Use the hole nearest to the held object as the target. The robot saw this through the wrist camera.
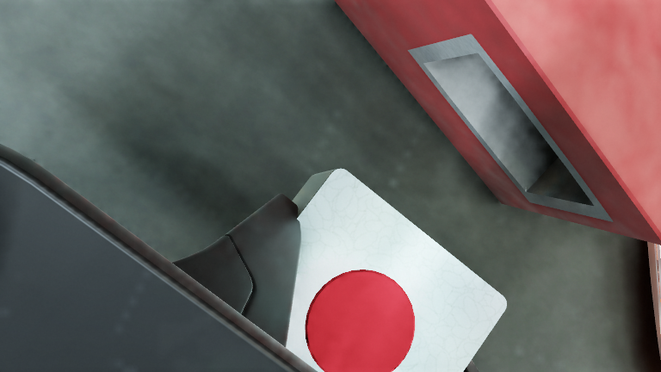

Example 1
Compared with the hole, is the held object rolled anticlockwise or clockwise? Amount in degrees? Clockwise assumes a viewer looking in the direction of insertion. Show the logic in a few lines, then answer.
Across its leading end, its midline runs from (326, 167) to (482, 292)
Matched to the hole, that would run from (330, 167) to (475, 289)
So it's rolled about 9° anticlockwise
Answer: Anticlockwise, 9°

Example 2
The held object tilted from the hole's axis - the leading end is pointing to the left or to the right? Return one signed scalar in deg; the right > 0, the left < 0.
-8

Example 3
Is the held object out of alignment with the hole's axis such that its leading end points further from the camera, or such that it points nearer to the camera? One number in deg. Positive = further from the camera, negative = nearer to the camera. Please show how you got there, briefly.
If it were straight, the held object would be seen about 81° from end-on
It's seen about 81° from end-on
Its tail end leans 81 - 81 = 0°
Answer: 0

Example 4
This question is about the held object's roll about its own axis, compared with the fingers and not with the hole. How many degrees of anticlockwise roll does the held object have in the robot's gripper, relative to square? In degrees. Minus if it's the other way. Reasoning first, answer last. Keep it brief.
Across its leading end, its midline runs from (326, 167) to (482, 292)
Square in the fingers, that would run from (330, 167) to (474, 289)
So it's rolled about 9° anticlockwise
Answer: 9

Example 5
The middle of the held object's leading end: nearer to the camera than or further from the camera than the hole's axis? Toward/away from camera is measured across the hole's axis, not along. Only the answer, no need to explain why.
Nearer

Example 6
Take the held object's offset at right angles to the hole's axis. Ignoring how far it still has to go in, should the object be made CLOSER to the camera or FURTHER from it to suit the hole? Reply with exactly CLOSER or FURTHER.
FURTHER
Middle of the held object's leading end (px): (406, 231)
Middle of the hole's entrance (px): (505, 131)
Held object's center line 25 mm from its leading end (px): (324, 343)
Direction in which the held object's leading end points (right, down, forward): [0.60, -0.79, 0.14]
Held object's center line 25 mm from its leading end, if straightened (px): (309, 330)
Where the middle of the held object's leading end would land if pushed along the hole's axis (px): (520, 114)
